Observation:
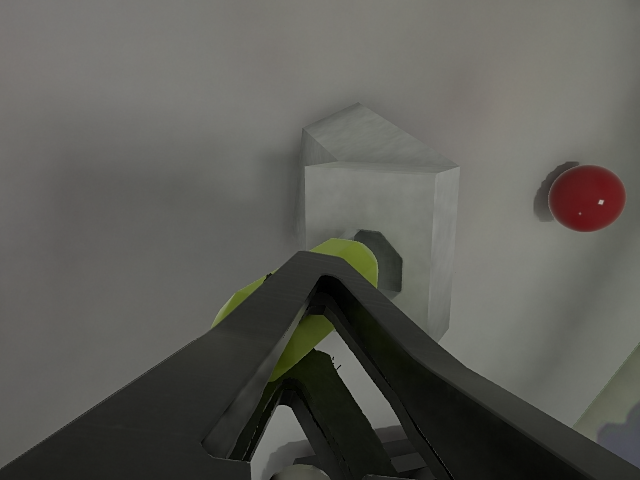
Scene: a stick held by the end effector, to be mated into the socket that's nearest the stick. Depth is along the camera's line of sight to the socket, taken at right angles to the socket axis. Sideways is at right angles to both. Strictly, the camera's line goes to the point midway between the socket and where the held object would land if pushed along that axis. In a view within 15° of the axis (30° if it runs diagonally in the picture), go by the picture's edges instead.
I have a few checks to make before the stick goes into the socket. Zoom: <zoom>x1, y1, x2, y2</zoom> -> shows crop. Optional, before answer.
<zoom>260, 170, 450, 360</zoom>
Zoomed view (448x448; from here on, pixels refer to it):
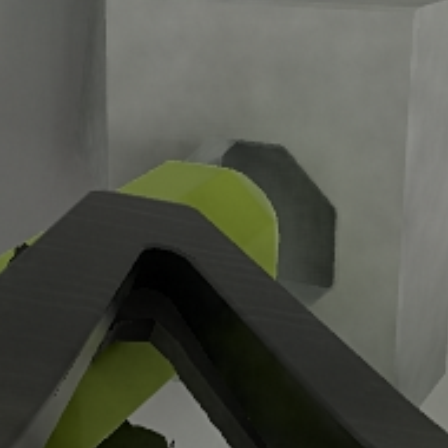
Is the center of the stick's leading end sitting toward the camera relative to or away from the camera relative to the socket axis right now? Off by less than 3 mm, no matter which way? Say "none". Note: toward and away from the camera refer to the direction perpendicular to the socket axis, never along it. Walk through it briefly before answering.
Leading end at [228, 220], socket at [244, 233]
Gap along the axis ≈ 1.2 mm
Pushed straight in, it lands at [233, 218]
Its miss has a component of 1.7 px away from the camera
Scale that way ≈ 7.09 px/mm
Offset = 1.7 / 7.09 = 0.2 mm
Final answer: none
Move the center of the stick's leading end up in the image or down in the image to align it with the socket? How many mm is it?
2.3 mm down
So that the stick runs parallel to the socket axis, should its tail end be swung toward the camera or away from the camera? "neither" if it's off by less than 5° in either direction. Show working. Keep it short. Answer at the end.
Leading end at [228, 220]
10 mm back along its center line: [188, 250]
If it were straight, that would be at [188, 244]
The difference has a component of 3.6 px away from the camera
At about 7.36 px/mm, that's 3.6 / 7.36 = 0.5 mm
Its tail end leans asin(0.5 / 10) = 3° that way, so its leading end points toward the camera
Final answer: neither
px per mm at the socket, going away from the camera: 7.1
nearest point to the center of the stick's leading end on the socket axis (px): [240, 236]
